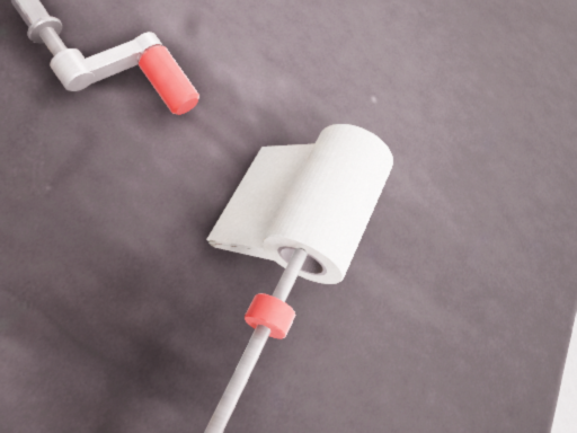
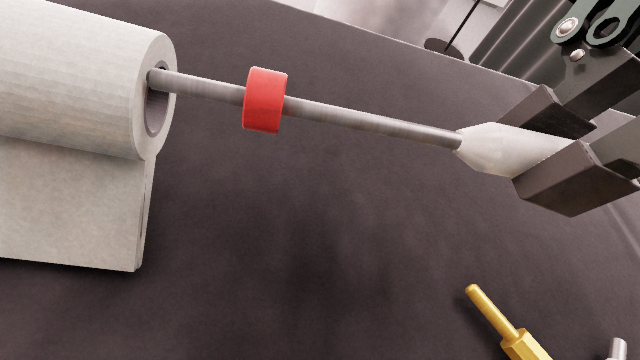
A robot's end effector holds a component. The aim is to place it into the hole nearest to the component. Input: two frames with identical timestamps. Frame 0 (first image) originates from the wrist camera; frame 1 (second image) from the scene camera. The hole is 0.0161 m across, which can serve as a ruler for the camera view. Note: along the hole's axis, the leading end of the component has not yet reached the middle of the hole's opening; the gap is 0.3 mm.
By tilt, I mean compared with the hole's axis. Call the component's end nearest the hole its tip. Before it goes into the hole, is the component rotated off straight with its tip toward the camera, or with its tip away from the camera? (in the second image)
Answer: It's rotated with its tip away from the camera.

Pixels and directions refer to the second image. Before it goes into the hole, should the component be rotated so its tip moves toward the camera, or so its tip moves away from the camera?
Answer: It should be rotated so its tip moves toward the camera.
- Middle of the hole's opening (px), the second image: (158, 100)

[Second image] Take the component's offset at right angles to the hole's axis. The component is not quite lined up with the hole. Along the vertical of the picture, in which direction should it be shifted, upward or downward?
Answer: Downward

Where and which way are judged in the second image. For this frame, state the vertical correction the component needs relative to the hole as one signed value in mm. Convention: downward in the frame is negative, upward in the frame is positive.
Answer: -4.5 mm

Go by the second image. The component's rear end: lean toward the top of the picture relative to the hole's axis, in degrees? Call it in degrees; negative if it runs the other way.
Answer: +2
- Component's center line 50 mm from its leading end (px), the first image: (232, 393)
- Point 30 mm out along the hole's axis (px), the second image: (278, 127)
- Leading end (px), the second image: (148, 77)
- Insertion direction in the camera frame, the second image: [-0.96, -0.19, -0.21]
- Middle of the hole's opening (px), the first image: (301, 261)
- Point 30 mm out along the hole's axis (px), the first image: (264, 339)
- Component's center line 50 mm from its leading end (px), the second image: (368, 122)
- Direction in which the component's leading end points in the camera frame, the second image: [-0.97, -0.16, -0.17]
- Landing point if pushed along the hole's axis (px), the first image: (302, 249)
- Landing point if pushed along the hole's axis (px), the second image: (147, 77)
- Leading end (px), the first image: (302, 249)
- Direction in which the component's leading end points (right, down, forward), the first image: [0.41, -0.79, 0.46]

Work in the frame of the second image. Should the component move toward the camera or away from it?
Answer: away
